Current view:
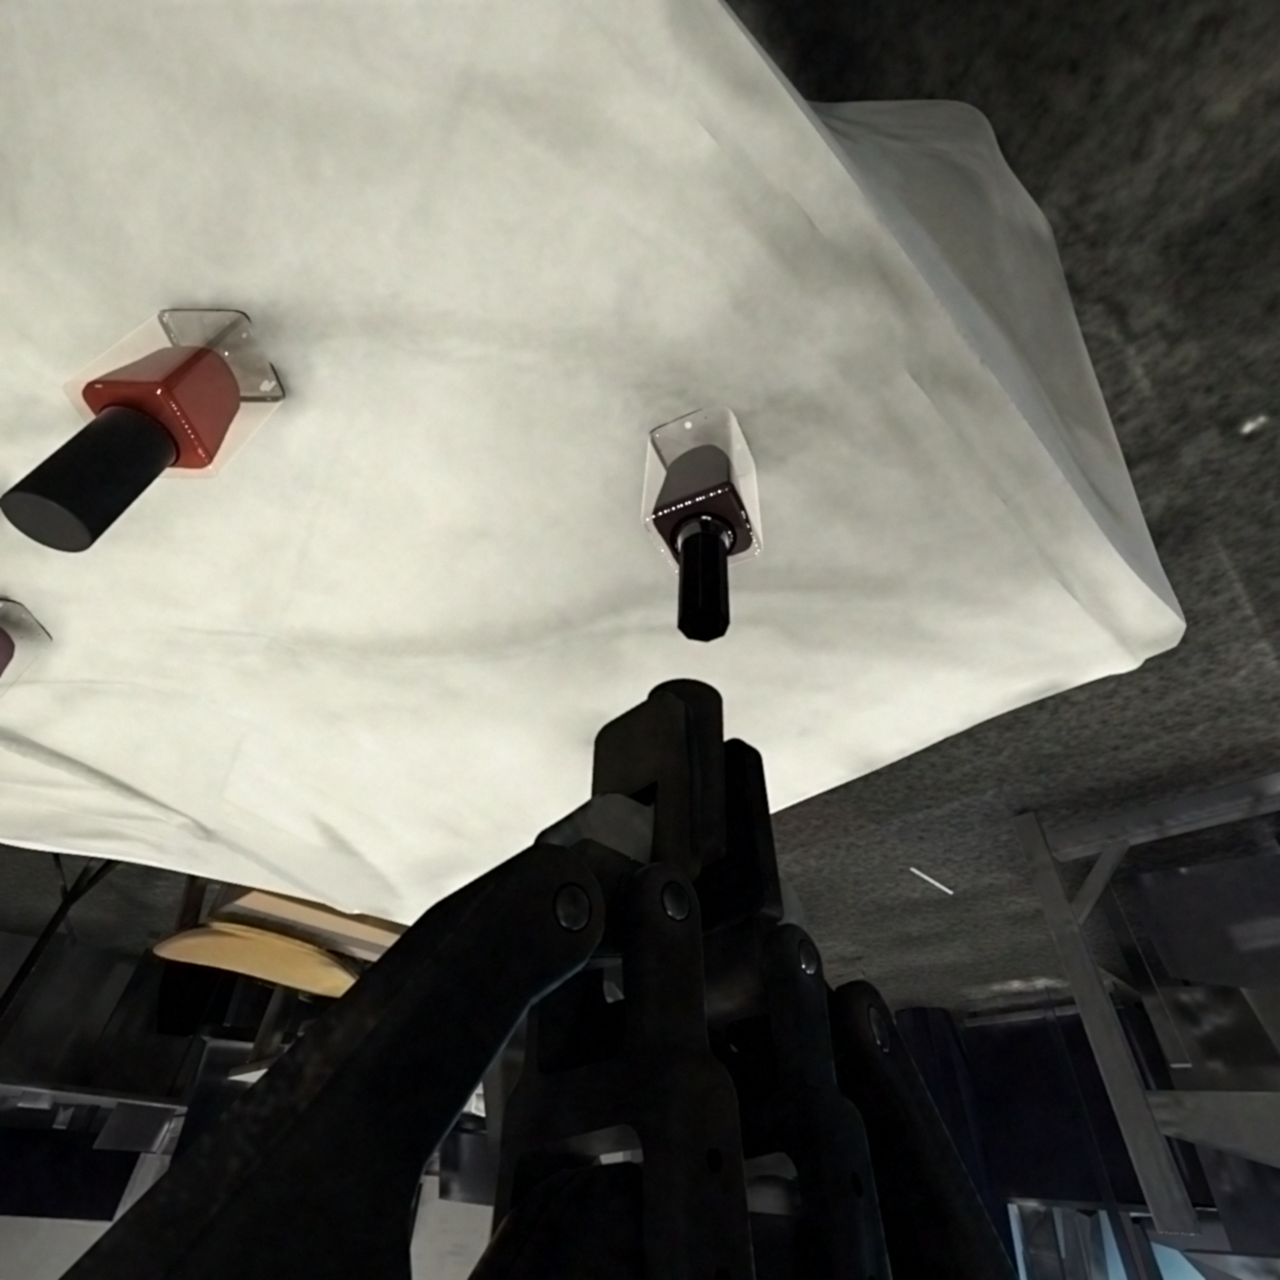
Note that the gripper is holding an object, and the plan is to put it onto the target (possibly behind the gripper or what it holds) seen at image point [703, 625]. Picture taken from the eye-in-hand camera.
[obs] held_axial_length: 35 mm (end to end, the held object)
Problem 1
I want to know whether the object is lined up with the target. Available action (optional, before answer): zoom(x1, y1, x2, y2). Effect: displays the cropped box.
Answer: zoom(610, 570, 780, 740)
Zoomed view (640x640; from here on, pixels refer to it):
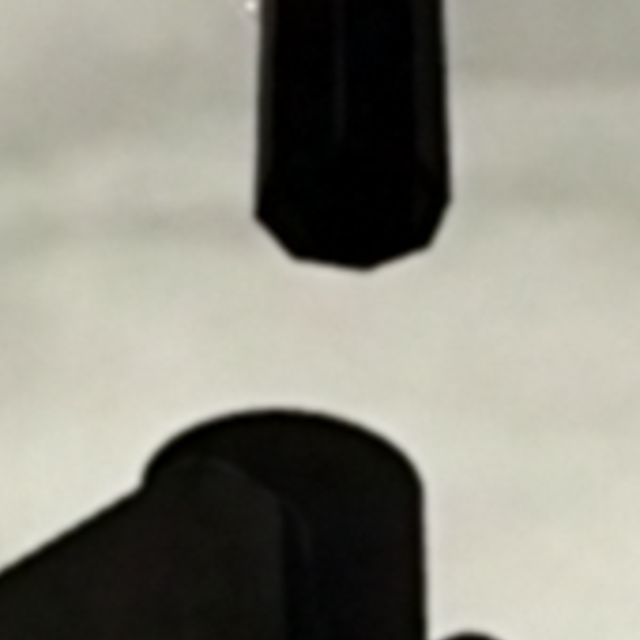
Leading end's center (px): (281, 492)
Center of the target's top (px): (352, 208)
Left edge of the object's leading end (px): (138, 489)
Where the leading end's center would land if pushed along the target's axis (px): (286, 228)
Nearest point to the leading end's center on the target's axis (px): (353, 473)
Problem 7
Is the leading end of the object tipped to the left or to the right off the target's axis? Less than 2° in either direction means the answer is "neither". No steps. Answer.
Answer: neither
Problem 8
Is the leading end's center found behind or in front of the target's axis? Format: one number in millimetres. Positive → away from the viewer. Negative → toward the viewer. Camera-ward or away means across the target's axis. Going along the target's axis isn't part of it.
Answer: 1.9
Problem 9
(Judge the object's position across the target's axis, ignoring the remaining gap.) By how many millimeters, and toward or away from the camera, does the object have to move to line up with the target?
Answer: 1.9 mm toward the camera.
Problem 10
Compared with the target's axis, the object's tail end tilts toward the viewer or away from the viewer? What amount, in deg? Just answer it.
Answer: 0°
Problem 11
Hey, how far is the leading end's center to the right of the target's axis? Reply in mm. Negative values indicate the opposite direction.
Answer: -4.2
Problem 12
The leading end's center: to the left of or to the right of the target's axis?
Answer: Left
